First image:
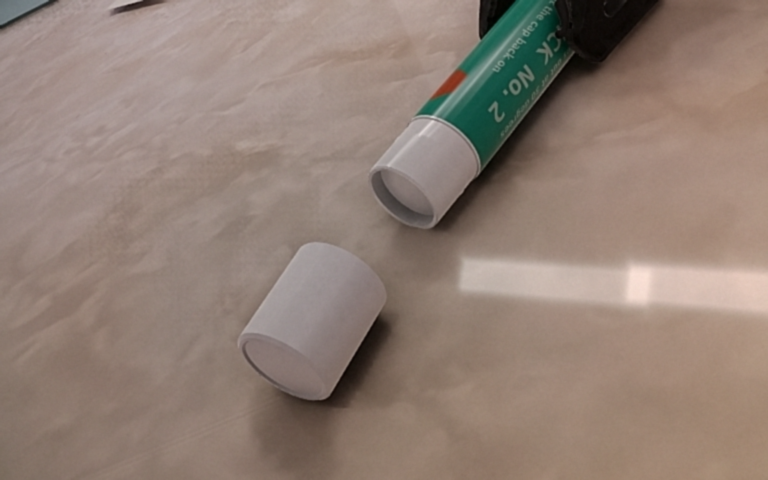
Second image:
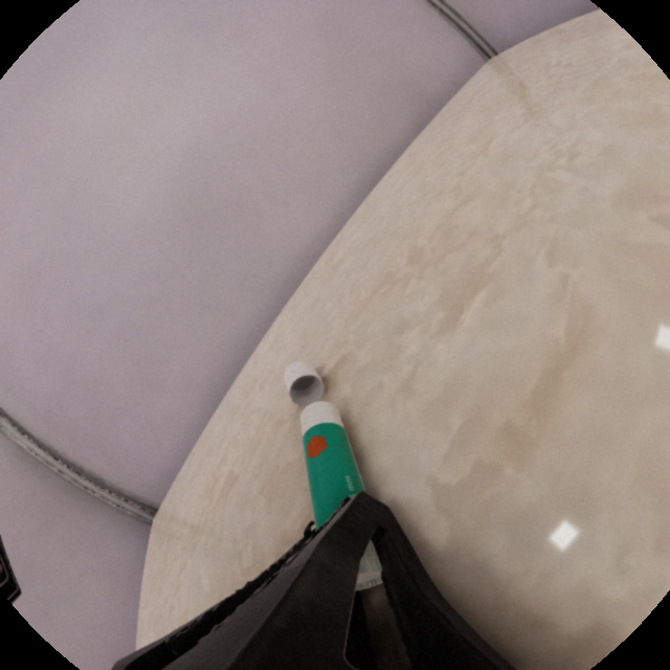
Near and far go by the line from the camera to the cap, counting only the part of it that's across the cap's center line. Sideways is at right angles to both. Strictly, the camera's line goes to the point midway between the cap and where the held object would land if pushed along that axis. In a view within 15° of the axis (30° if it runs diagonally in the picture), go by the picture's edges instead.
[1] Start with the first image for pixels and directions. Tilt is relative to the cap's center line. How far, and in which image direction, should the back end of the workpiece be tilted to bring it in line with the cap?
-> 7° to the left

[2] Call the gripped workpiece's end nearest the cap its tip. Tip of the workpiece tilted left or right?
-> Left

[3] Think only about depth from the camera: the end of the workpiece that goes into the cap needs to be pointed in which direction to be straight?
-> Toward the camera

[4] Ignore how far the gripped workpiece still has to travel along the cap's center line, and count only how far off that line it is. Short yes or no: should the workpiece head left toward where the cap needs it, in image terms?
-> Yes
